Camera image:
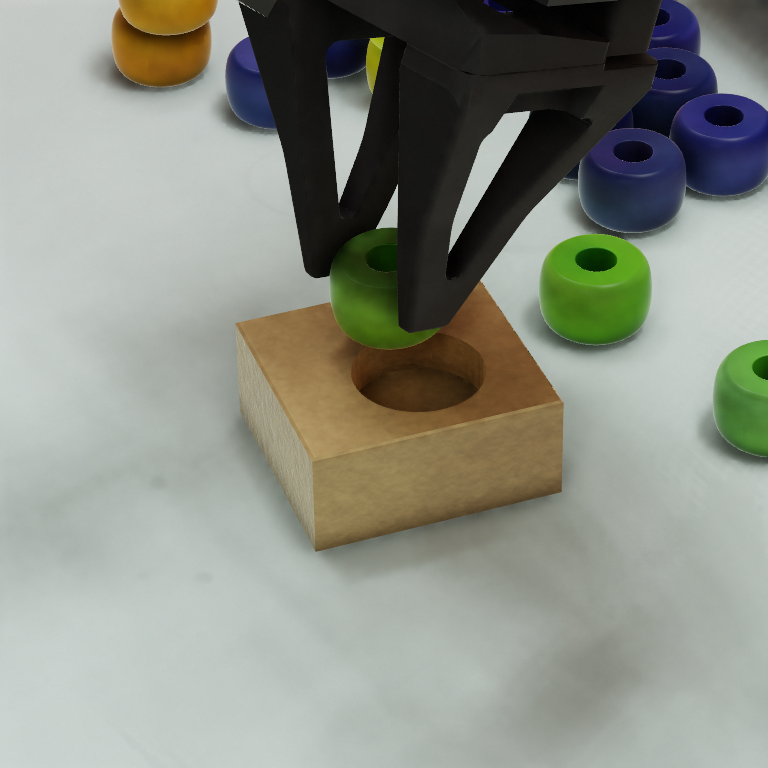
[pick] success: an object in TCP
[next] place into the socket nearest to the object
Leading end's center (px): (392, 318)
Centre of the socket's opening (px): (418, 370)
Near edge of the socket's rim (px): (419, 412)
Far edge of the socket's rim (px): (417, 331)
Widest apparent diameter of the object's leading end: 109 px
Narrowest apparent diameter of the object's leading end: 69 px
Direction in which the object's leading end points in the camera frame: [0.06, 0.76, 0.65]
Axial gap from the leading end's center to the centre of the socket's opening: 6.7 mm
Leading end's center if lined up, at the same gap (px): (418, 348)
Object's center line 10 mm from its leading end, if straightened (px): (391, 284)
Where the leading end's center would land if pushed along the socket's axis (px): (393, 341)

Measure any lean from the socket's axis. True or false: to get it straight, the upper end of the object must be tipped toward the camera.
False

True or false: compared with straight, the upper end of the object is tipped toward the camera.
True

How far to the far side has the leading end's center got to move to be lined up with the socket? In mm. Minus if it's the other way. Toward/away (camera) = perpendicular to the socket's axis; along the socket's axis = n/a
-11.9

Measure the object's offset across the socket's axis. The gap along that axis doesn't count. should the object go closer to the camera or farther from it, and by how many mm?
closer to the camera, 11.9 mm

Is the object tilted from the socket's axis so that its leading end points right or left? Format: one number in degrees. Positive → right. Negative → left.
+2

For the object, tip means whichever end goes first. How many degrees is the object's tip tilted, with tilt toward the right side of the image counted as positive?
2°
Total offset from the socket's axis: 13.3 mm
